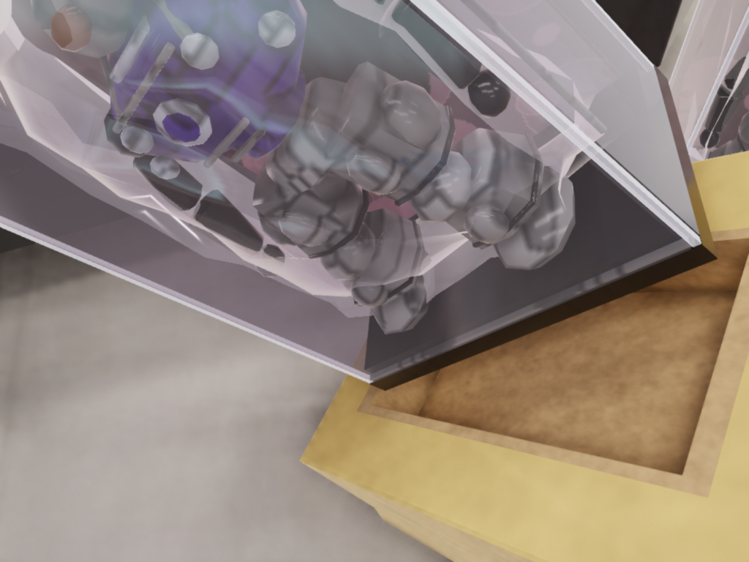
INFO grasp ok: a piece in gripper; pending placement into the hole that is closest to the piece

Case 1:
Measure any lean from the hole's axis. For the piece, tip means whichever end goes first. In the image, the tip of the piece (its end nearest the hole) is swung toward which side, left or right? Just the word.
right
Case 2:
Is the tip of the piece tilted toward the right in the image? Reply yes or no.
yes
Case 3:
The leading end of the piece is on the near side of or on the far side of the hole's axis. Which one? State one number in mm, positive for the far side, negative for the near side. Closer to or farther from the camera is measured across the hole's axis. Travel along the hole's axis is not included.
+11.7
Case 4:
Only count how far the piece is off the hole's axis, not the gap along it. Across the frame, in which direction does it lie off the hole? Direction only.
right
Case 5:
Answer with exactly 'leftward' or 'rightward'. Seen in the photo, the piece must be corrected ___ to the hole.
leftward
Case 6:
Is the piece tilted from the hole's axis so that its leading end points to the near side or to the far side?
far side
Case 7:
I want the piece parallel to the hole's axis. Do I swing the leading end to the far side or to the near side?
near side
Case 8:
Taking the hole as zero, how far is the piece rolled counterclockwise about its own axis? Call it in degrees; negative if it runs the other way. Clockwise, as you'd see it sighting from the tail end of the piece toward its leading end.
+22
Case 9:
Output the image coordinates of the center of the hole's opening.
(524, 337)
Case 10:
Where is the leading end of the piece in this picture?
(510, 252)
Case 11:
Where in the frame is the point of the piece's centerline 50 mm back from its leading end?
(340, 139)
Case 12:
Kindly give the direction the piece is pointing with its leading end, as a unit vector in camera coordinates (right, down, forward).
[0.76, 0.41, 0.50]
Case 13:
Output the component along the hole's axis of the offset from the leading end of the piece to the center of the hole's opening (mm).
11.6 mm
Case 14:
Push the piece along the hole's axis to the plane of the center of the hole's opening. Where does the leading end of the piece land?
(538, 281)
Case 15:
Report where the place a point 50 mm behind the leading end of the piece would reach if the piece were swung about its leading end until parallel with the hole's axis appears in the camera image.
(363, 97)
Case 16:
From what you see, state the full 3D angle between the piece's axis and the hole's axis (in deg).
12 degrees
